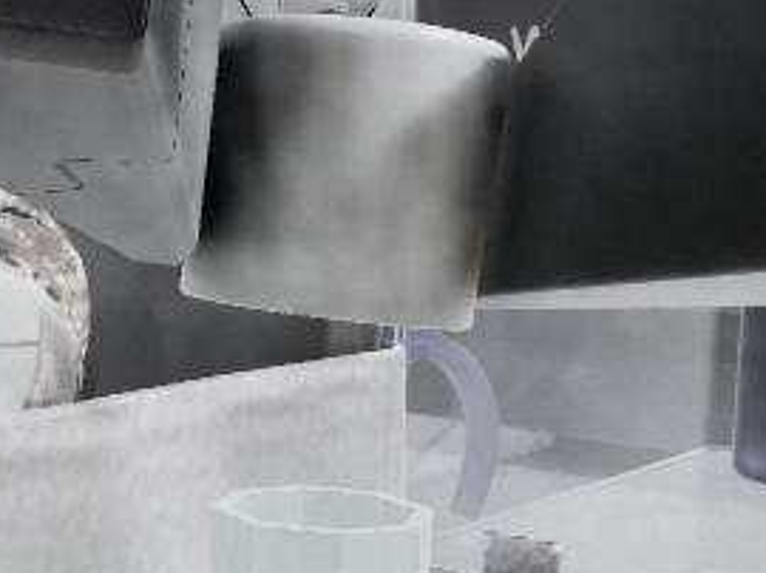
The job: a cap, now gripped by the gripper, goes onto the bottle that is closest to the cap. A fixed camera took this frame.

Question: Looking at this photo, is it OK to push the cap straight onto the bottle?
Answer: No. Tilt the cap's upper end 6° to the left, pivoting on its lower end. Then slide it straight on.
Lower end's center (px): (322, 310)
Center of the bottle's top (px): (322, 507)
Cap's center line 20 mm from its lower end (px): (361, 52)
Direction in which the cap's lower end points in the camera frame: [-0.12, 0.98, 0.17]
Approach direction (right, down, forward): [-0.02, 0.98, 0.18]
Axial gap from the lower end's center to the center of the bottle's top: 16 mm
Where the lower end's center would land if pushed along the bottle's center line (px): (313, 507)
